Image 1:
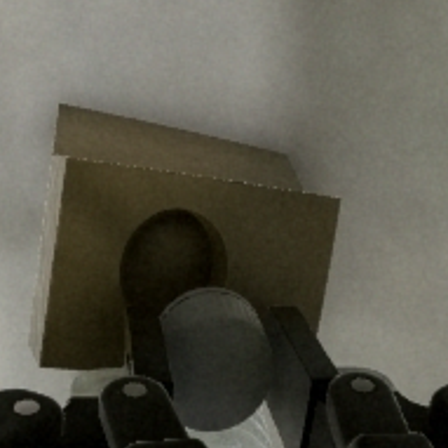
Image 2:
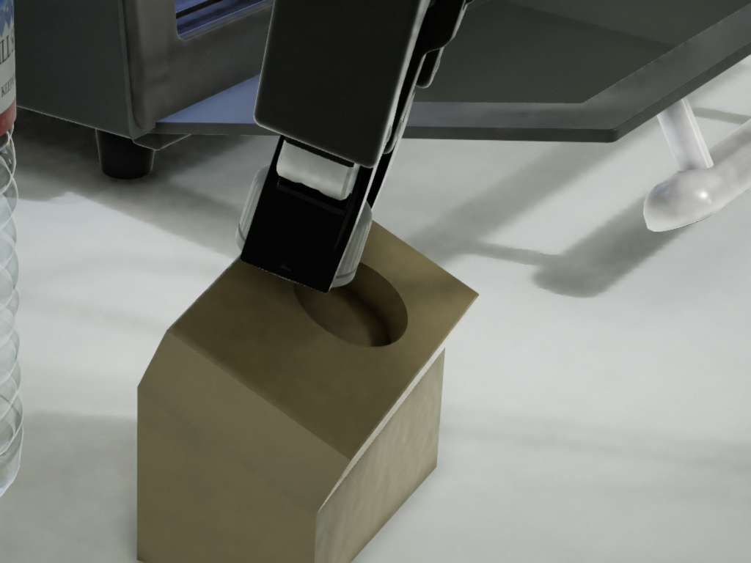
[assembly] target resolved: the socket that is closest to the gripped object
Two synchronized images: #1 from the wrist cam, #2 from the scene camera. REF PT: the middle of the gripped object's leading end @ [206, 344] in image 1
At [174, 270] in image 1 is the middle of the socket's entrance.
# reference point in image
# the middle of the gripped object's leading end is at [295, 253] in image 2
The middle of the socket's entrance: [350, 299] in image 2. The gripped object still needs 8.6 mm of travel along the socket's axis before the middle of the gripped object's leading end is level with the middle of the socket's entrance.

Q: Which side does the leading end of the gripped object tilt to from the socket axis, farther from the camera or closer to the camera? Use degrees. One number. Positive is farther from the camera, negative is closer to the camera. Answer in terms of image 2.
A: -13
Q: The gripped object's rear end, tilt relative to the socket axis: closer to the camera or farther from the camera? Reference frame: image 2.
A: Farther
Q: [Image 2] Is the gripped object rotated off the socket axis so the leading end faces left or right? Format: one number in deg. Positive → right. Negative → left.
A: 9
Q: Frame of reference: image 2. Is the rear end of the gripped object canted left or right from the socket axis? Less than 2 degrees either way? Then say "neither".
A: Left
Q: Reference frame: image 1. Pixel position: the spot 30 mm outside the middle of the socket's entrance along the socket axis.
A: [221, 296]
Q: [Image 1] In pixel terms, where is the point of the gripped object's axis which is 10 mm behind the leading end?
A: [212, 363]
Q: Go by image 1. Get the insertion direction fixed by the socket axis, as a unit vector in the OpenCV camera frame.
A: [-0.20, -0.16, 0.97]
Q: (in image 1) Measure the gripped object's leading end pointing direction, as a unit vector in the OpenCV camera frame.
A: [0.02, -0.32, 0.95]
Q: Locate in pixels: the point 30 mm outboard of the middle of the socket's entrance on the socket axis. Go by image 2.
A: [401, 214]
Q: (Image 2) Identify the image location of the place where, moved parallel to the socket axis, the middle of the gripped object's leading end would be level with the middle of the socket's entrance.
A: [281, 278]
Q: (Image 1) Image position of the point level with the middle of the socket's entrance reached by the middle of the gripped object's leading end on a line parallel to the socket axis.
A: [194, 335]
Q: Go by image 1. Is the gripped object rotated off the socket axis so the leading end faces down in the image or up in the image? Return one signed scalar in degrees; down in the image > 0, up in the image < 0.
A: -9
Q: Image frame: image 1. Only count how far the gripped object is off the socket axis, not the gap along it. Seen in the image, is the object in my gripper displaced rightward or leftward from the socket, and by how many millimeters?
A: Rightward, 6 mm
